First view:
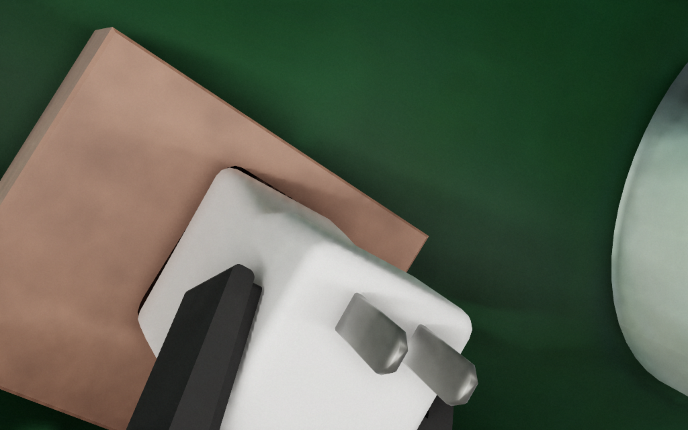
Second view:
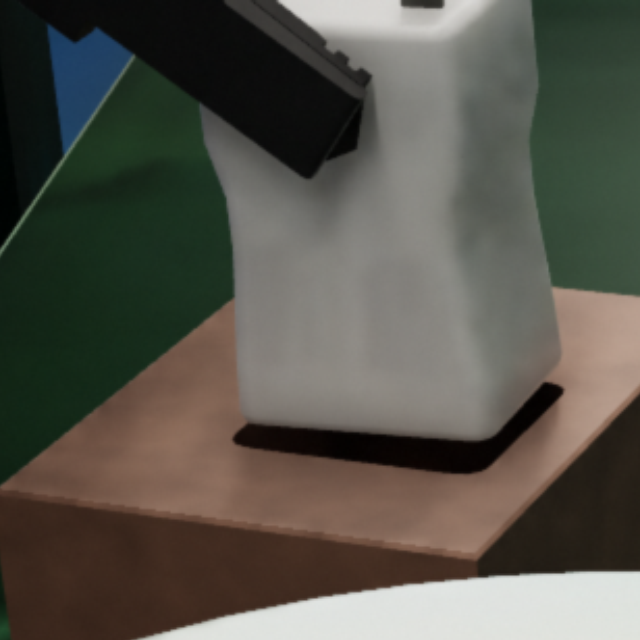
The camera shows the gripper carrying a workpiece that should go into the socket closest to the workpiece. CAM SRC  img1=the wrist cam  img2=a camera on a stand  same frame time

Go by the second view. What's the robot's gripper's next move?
Twist the workpiece 3 degrees clockwise, as seen from its rear end. Shift the workpiece 1 mm to the left and 1 mm toward the viewer. Then slide it straight in.
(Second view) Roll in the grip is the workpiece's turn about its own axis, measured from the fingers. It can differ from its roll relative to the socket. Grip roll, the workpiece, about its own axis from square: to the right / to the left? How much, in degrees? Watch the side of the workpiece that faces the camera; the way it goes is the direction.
Right, 2 degrees
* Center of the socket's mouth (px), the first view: (241, 271)
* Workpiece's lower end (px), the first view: (238, 270)
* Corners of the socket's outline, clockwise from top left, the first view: (229, 159), (341, 229), (252, 373), (130, 317)
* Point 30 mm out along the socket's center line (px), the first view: (280, 316)
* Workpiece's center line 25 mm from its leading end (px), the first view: (269, 309)
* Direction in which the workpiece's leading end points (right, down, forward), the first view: [-0.38, -0.24, 0.90]
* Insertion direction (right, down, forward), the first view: [-0.39, -0.22, 0.89]
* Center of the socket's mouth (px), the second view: (399, 414)
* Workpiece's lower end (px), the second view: (403, 393)
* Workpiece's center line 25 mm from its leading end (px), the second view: (386, 237)
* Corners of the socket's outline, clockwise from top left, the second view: (222, 444), (325, 356), (572, 384), (478, 477)
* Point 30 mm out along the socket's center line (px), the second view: (381, 227)
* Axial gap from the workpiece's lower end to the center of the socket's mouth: 3 mm
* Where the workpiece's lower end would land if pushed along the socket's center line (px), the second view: (405, 410)
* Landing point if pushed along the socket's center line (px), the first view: (235, 267)
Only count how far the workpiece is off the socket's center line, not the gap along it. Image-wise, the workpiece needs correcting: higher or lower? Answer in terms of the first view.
Lower
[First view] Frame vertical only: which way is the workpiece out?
Toward the top
